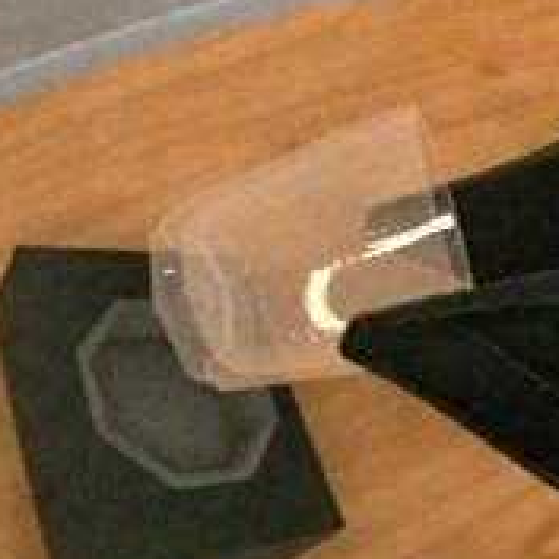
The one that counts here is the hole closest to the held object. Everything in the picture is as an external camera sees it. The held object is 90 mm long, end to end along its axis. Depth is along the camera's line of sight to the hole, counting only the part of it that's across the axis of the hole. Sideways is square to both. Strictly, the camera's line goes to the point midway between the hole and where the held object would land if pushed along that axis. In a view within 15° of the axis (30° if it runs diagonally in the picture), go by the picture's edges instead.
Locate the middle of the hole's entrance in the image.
(182, 386)
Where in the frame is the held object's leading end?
(196, 298)
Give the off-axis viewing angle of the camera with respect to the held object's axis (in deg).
66
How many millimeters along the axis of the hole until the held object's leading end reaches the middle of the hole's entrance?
25 mm
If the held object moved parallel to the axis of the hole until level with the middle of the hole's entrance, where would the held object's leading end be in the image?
(166, 337)
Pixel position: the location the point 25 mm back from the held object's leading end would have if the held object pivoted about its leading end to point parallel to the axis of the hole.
(231, 255)
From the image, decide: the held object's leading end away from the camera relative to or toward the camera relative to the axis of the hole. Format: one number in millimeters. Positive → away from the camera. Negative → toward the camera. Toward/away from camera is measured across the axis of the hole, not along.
14
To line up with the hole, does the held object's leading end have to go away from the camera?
No
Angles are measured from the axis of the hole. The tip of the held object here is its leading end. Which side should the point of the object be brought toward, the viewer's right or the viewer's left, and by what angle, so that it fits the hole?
The viewer's right, 31°
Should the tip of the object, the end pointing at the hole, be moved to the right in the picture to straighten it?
Yes
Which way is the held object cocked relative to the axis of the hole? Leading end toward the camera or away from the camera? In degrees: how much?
16° toward
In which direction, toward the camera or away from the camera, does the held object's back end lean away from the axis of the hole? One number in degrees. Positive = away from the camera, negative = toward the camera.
16
